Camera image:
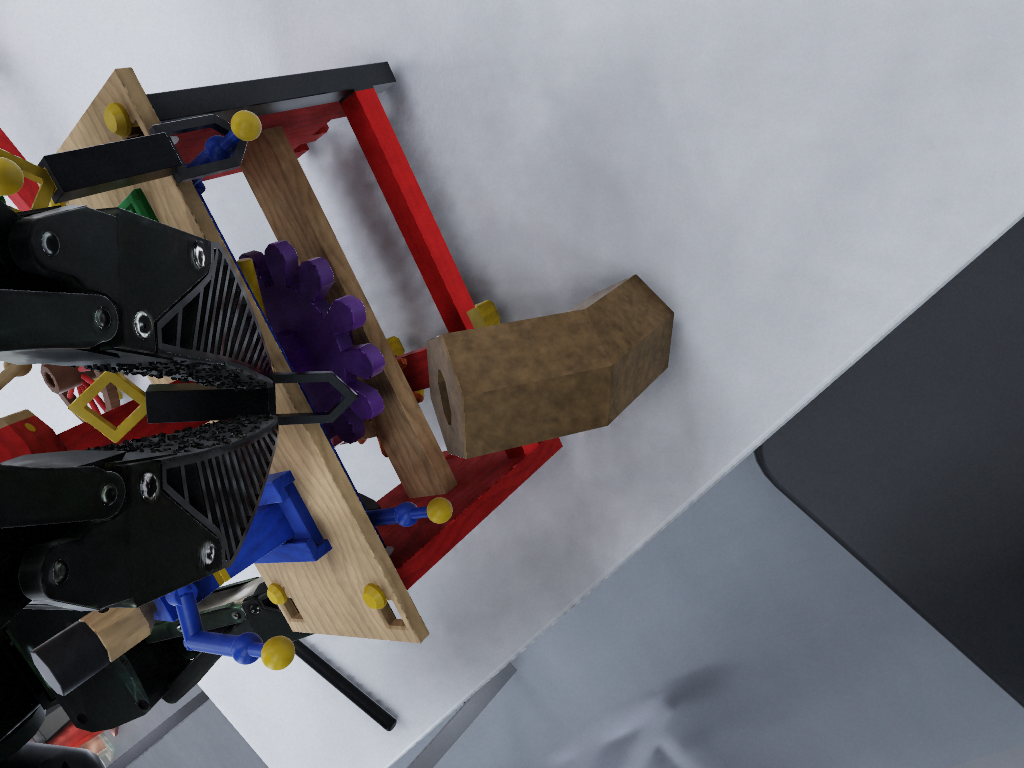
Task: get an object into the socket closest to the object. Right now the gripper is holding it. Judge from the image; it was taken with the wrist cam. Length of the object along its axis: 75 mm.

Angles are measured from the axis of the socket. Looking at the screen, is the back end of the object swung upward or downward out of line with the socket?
upward
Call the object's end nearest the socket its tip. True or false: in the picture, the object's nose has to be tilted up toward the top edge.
True
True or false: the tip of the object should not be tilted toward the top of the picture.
False
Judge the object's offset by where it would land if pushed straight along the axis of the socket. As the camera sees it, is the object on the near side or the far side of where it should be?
the near side
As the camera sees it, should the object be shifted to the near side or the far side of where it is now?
the far side
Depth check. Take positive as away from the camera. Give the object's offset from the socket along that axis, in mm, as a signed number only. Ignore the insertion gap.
-2.7
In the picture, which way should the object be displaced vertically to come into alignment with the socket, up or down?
Down
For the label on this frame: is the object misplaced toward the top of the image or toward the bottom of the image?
Top
